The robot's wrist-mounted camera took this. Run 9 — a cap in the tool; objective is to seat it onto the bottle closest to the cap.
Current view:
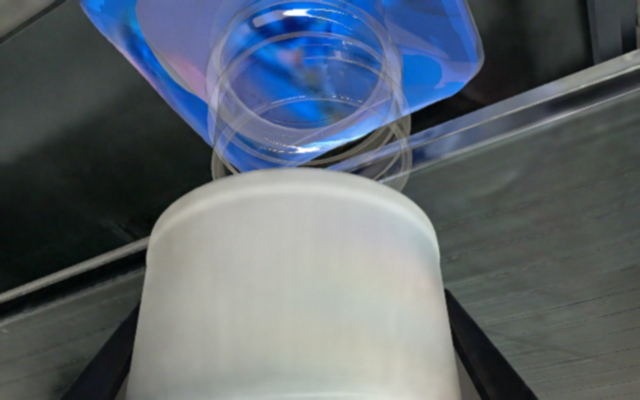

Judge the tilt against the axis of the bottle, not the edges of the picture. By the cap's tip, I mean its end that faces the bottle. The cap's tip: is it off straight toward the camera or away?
Toward, by 4°.
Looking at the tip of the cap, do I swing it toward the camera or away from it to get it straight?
Away
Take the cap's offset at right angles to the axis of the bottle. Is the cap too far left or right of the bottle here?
left
